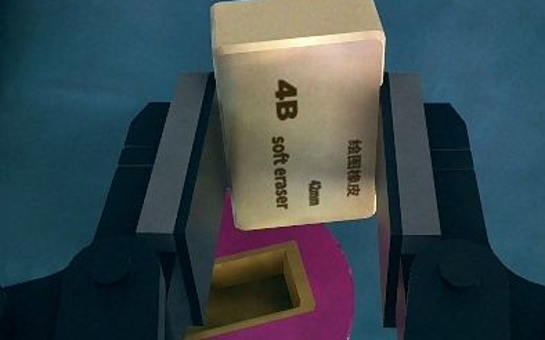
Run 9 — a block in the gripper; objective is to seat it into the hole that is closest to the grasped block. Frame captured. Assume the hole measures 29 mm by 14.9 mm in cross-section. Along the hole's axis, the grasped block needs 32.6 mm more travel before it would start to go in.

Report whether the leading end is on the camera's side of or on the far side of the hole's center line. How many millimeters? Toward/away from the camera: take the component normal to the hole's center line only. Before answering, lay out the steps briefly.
Leading end at [303, 202], hole at [231, 291]
Gap along the axis ≈ 32.6 mm
Pushed straight in, it lands at [297, 277]
Its miss has a component of 13.8 px away from the camera
Scale that way ≈ 4.07 px/mm
Offset = 13.8 / 4.07 = 3.4 mm
So: Far side, 3.4 mm
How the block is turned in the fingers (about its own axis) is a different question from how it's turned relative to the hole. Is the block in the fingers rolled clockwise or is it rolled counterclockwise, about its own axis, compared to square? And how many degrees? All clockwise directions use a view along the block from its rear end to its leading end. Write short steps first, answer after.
Across its leading end, its midline runs from [235, 210] to [370, 195]
Square in the fingers, that would run from [235, 202] to [371, 202]
So it's rolled about 9° counterclockwise
So: Counterclockwise, 9 deg
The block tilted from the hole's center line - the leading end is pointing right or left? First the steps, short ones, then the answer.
Leading end at [303, 202]
30 mm back along its center line: [296, 84]
If it were straight, that would be at [310, 107]
The difference has a component of 13.7 px left
At about 6.0 px/mm, that's 13.7 / 6.0 = 2.3 mm
Its rear end leans asin(2.3 / 30) = 4° that way, so its leading end points right
So: Right
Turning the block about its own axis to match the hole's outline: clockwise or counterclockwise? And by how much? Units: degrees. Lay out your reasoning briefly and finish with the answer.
Across its leading end, its midline runs from [235, 210] to [370, 195]
Matched to the hole, that would run from [236, 219] to [367, 187]
So it's rolled about 9° clockwise
So: Counterclockwise, 9 deg
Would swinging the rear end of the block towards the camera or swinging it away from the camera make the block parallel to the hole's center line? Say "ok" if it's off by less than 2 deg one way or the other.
Towards
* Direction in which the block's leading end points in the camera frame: [0.03, 0.74, 0.67]
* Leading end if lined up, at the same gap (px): [225, 218]
